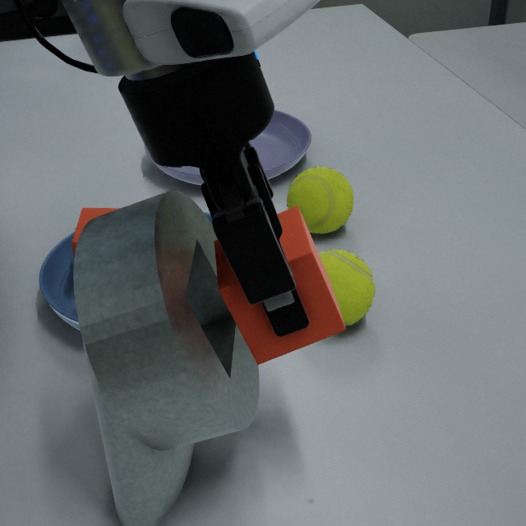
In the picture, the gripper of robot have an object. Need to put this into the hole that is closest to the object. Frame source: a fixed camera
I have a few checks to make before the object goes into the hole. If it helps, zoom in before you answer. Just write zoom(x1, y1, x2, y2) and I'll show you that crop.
zoom(130, 120, 390, 380)
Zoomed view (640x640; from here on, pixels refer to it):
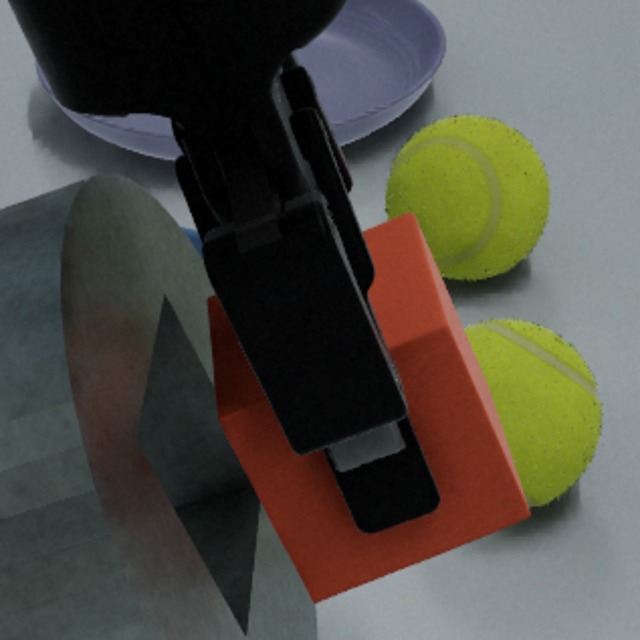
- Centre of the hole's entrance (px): (204, 461)
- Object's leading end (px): (258, 448)
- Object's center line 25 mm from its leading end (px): (347, 412)
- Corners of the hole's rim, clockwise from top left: (164, 292), (262, 479), (246, 638), (135, 439)
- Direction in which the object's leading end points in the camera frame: [-0.92, 0.37, 0.11]
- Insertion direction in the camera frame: [-0.93, 0.30, 0.23]
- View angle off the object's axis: 81°
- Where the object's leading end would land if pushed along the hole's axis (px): (204, 464)
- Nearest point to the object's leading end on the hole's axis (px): (258, 444)
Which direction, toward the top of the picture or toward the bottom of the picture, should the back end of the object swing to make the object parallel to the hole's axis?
Down
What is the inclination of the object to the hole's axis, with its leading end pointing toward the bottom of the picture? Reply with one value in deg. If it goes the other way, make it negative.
4
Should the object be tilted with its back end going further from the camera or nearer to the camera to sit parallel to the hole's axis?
Nearer
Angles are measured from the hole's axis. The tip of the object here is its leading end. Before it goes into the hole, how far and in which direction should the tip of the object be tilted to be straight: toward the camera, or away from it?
7° away from the camera
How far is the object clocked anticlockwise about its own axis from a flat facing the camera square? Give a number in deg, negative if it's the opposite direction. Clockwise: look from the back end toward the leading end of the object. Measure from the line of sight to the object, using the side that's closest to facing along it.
31
